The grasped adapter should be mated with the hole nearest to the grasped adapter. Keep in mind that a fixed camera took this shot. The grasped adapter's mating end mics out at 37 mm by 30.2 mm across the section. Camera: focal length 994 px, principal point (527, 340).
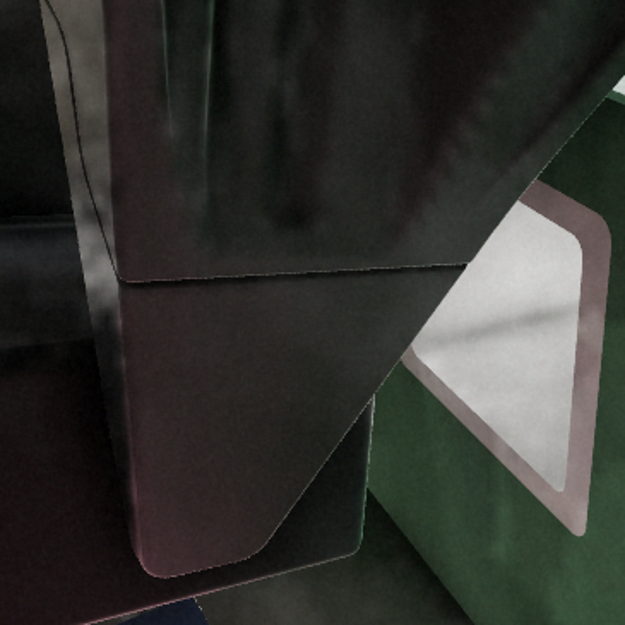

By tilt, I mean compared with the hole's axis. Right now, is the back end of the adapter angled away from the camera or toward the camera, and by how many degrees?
Toward the camera, 5 degrees
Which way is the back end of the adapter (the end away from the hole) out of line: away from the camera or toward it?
Toward it
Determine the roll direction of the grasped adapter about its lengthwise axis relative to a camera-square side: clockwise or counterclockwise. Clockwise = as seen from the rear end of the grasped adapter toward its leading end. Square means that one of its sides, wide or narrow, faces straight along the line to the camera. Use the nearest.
clockwise
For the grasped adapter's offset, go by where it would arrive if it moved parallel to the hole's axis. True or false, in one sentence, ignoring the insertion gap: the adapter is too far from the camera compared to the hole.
True, it is too far from the camera.
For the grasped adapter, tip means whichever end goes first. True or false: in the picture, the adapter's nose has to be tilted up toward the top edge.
True
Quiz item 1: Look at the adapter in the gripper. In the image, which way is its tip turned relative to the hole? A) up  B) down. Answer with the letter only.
B
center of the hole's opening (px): (481, 305)
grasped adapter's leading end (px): (308, 369)
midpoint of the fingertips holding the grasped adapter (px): (134, 447)
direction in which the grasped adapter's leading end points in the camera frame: [0.82, -0.12, 0.56]
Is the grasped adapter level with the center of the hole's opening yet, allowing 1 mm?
no
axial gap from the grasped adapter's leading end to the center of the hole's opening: 18.1 mm
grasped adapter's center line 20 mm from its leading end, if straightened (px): (136, 413)
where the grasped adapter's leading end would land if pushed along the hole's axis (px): (441, 335)
